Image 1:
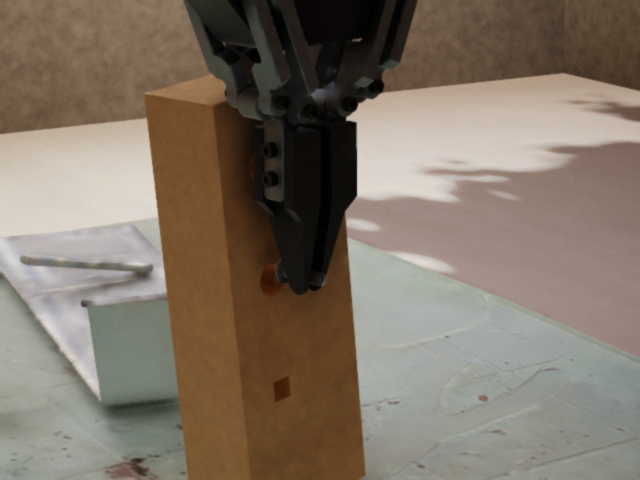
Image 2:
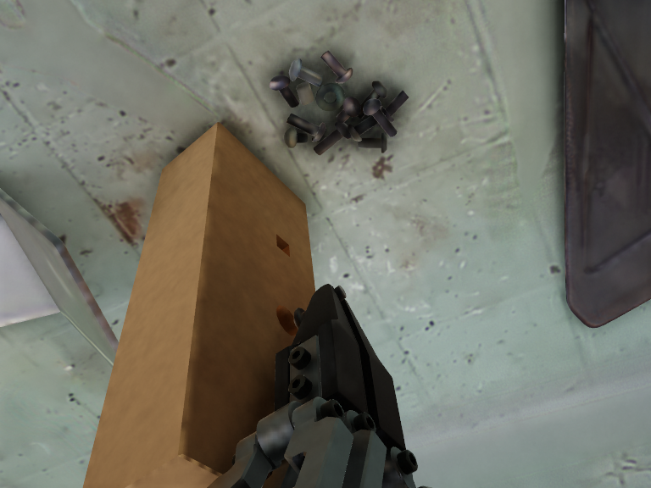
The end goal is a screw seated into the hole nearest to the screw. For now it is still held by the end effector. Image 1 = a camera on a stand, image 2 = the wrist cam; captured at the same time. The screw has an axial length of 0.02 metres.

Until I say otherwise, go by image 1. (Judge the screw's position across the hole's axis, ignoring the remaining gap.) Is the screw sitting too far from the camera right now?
No

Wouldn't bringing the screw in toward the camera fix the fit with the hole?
No

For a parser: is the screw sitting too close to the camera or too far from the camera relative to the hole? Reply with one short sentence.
It is too close to the camera.

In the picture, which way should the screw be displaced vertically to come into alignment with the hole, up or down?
Down

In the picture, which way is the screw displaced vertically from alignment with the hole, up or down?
Up
